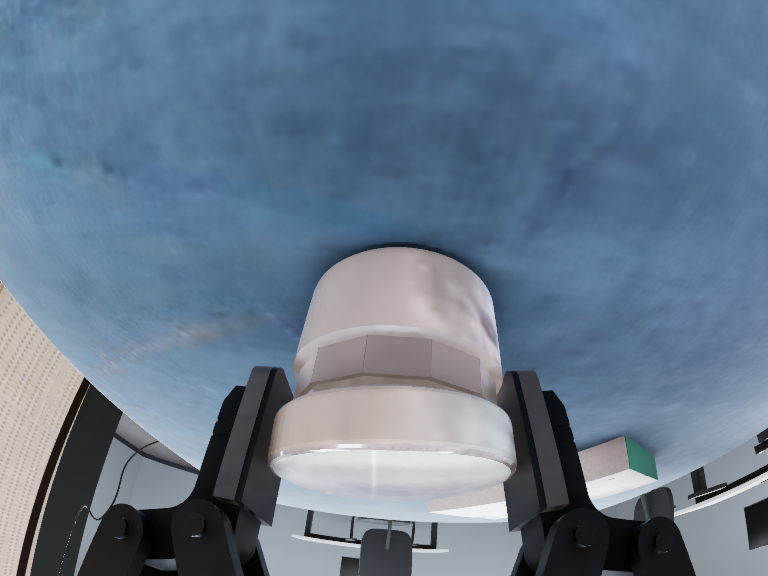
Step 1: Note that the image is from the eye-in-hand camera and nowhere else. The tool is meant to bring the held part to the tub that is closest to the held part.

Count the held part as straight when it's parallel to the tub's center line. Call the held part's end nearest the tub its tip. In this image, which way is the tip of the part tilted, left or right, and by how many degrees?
Left, 3 degrees
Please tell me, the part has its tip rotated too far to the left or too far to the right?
Too far to the left.
